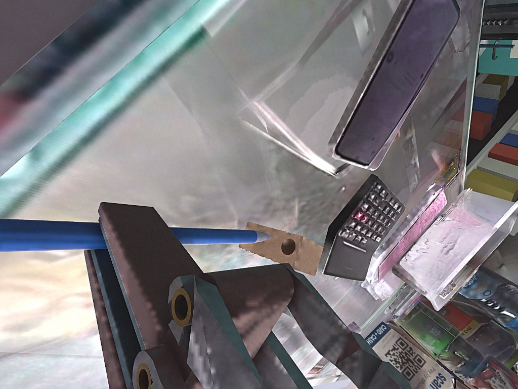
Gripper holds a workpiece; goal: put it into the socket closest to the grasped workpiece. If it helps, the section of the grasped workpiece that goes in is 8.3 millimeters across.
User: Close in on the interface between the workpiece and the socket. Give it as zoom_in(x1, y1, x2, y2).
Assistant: zoom_in(230, 200, 330, 300)
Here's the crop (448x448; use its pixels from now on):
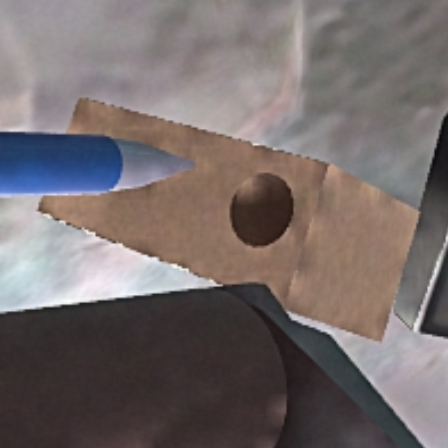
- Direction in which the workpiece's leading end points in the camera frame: [0.65, 0.13, 0.75]
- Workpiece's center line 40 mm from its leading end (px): [9, 163]
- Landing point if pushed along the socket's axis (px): [262, 196]
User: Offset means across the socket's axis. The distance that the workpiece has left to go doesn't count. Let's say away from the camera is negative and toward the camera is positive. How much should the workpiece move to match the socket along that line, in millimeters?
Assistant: +1 mm
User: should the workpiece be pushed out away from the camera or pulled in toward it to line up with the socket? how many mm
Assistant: pulled in toward the camera, 1 mm
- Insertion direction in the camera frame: [0.62, 0.39, 0.68]
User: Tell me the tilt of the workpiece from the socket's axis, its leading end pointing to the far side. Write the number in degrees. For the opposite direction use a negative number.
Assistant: +4
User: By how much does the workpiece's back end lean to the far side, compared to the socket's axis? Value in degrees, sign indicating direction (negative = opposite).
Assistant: -4
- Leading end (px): [193, 164]
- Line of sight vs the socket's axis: 35°
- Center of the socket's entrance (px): [261, 209]
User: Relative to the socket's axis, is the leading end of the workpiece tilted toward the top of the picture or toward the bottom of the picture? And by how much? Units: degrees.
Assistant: Up, 14°
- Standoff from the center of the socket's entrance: 2.1 cm
